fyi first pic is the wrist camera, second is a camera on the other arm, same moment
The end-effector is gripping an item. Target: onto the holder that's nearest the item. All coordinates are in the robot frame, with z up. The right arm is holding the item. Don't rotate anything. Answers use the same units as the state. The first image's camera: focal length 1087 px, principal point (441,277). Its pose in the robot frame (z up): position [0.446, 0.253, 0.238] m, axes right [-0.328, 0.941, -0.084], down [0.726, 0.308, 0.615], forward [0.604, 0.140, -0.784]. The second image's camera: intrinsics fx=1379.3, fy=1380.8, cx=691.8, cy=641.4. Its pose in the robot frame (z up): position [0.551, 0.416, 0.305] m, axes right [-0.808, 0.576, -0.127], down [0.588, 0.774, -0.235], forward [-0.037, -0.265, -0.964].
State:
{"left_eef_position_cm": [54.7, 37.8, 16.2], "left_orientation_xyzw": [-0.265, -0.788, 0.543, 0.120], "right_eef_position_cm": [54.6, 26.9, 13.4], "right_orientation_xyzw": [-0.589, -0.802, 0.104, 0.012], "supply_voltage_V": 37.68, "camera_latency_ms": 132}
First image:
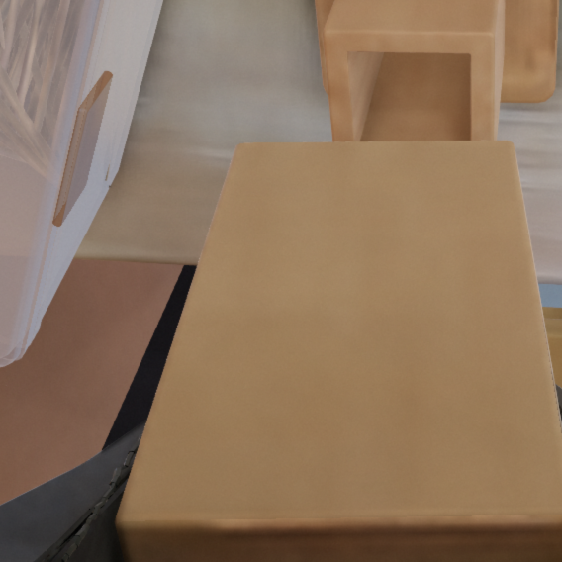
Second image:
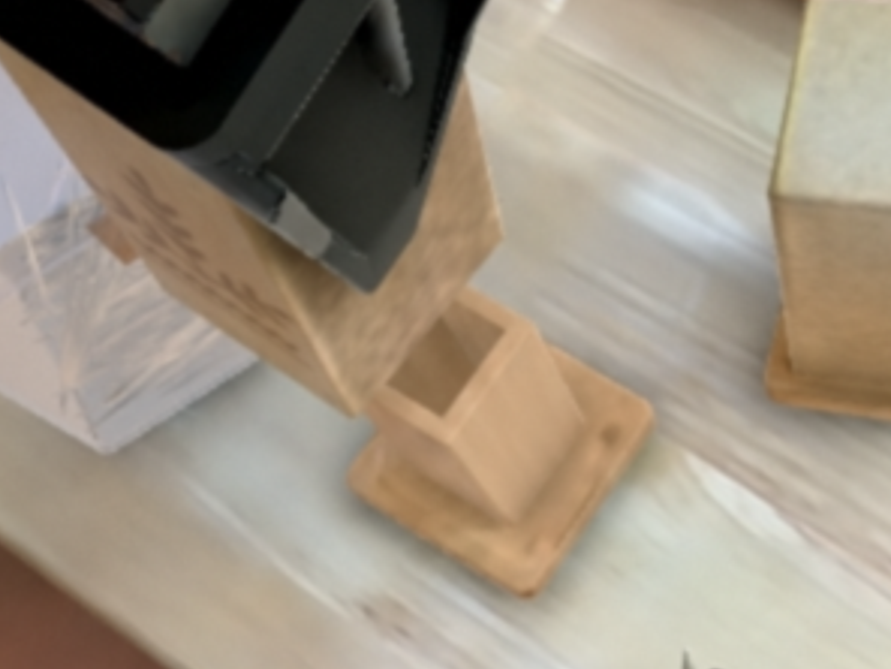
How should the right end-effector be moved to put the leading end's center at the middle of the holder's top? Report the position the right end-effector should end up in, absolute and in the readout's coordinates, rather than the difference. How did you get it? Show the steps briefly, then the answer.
Now at [54.6, 26.9, 13.4]
Move by [-0.5, -0.1, -4.1]
x: 54.6 - 0.5 = 54.1
y: 26.9 - 0.1 = 26.8
z: 13.4 - 4.1 = 9.3
So: [54.1, 26.8, 9.3]
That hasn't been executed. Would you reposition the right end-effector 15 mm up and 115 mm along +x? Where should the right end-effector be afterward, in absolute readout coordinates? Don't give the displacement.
[66.1, 26.9, 14.9]
